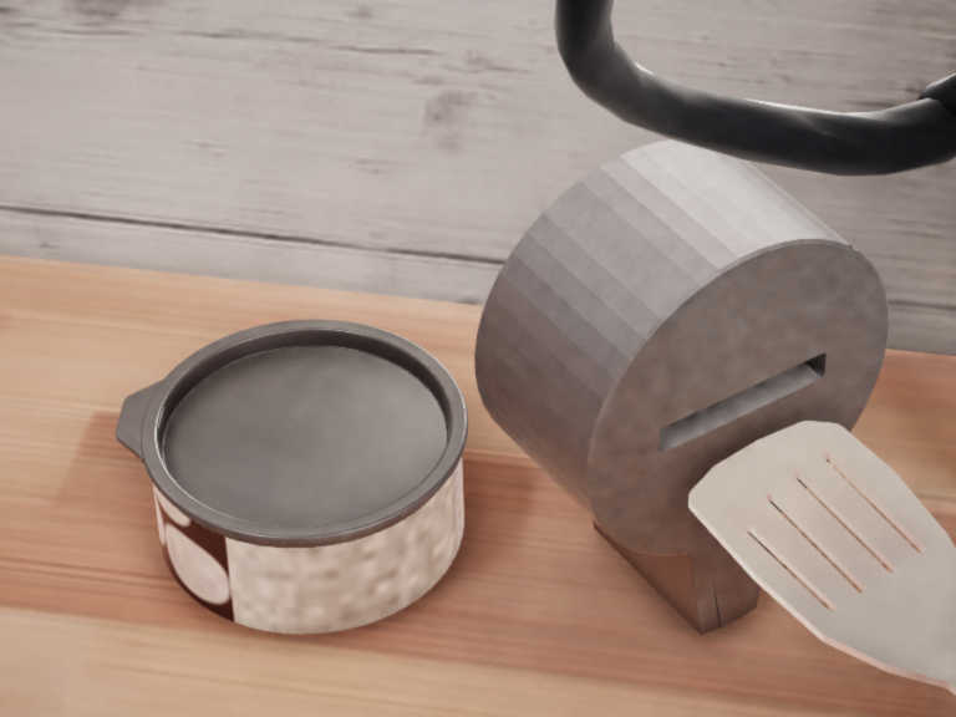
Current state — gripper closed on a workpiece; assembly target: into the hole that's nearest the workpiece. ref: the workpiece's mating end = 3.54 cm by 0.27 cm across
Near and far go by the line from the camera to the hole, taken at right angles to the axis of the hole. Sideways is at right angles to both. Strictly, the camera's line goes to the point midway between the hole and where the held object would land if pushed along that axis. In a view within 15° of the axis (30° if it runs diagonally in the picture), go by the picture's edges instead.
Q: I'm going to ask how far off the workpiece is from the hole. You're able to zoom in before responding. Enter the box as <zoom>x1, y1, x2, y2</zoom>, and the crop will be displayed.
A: <zoom>486, 247, 956, 717</zoom>
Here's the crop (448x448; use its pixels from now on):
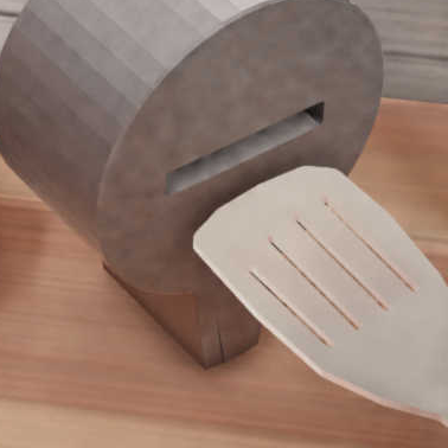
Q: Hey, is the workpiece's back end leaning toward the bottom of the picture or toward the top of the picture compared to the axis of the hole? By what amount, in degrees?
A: 2 degrees down
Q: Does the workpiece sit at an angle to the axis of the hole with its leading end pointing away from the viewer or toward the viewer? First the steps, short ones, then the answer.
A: Leading end at (249, 192)
50 mm back along its center line: (411, 351)
If it were straight, that would be at (412, 341)
The difference has a component of 6.4 px away from the viewer
At about 2.74 px/mm, that's 6.4 / 2.74 = 2.3 mm
Its back end leans asin(2.3 / 50) = 3° that way, so its leading end points toward the viewer
Final answer: Toward
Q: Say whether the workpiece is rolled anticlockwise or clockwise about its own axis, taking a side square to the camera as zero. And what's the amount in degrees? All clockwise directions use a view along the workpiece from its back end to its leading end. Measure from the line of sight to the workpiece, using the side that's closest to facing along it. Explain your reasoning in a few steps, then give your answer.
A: Across its leading end, its midline runs from (201, 220) to (297, 165)
Square to the camera, that would run from (207, 235) to (291, 150)
So it's rolled about 28° clockwise
Final answer: 28 degrees clockwise
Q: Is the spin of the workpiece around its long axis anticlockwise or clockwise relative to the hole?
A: Anticlockwise
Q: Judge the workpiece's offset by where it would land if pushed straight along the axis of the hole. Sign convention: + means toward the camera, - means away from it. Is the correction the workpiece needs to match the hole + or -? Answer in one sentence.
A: The correction is +.
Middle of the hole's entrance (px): (245, 149)
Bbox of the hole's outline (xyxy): [164, 100, 324, 198]
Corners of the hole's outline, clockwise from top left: (165, 173), (324, 100), (322, 124), (164, 198)
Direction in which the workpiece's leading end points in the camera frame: [-0.55, -0.58, 0.60]
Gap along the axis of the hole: 4.9 mm
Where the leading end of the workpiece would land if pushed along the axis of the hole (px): (234, 179)
